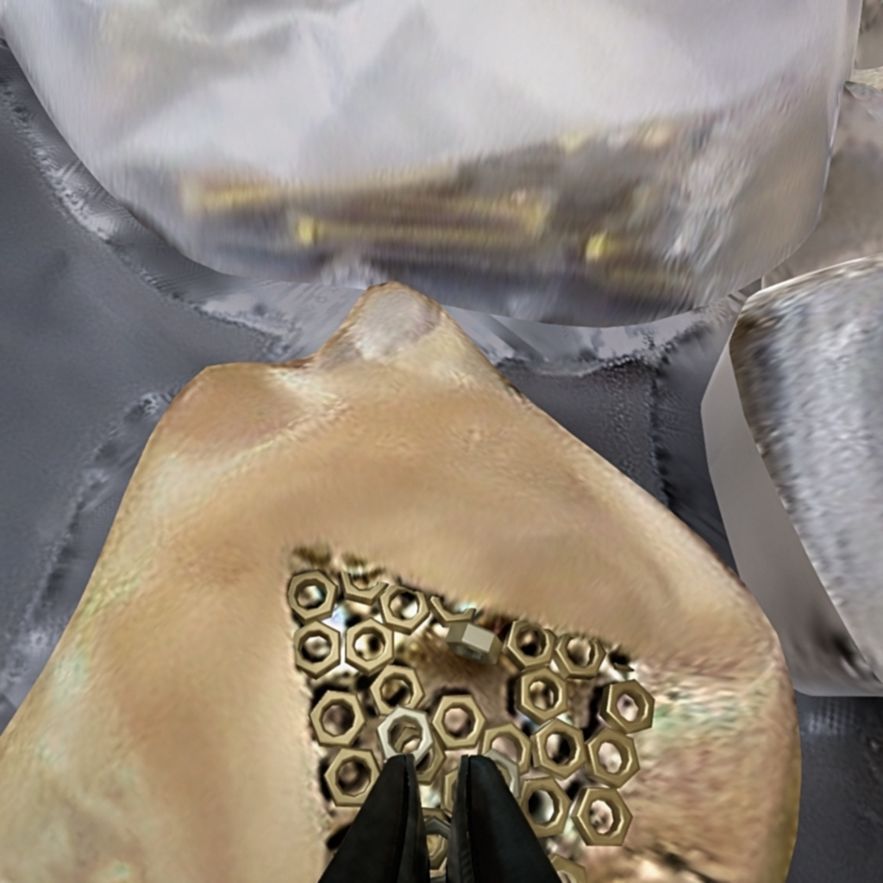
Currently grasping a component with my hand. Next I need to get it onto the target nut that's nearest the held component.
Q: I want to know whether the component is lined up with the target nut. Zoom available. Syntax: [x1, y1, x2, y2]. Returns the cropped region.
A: [350, 733, 500, 883]
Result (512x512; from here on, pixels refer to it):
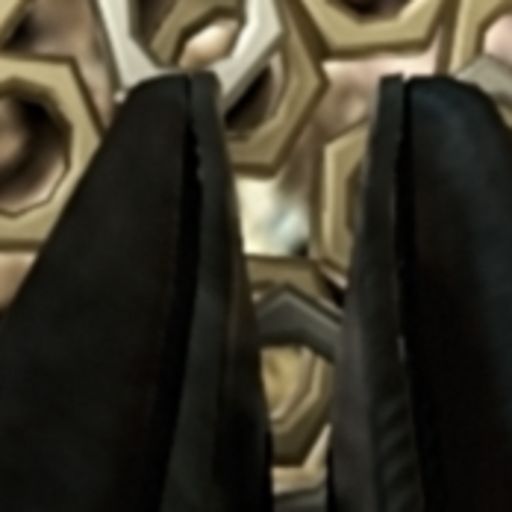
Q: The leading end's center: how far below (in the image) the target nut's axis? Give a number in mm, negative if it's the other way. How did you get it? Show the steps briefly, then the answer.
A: Leading end at (288, 409), target nut at (257, 358)
Gap along the axis ≈ 10.2 mm
Pushed straight on, it lands at (255, 405)
Its miss has a component of 47.3 px toward the bottom of the picture
Scale that way ≈ 26.97 px/mm
Offset = 47.3 / 26.97 = 1.8 mm
Answer: 1.8
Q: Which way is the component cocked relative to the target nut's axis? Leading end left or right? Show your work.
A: Leading end at (288, 409)
10 mm back along its center line: (286, 435)
If it were straight, that would be at (326, 415)
The difference has a component of 39.6 px left
At about 28.19 px/mm, that's 39.6 / 28.19 = 1.4 mm
Its back end leans asin(1.4 / 10) = 8° that way, so its leading end points right
Answer: right
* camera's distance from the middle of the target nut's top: 12.0 cm
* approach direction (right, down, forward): [-0.14, 0.48, 0.87]
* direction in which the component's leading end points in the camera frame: [0.00, 0.43, 0.91]
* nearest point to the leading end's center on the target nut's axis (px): (290, 358)
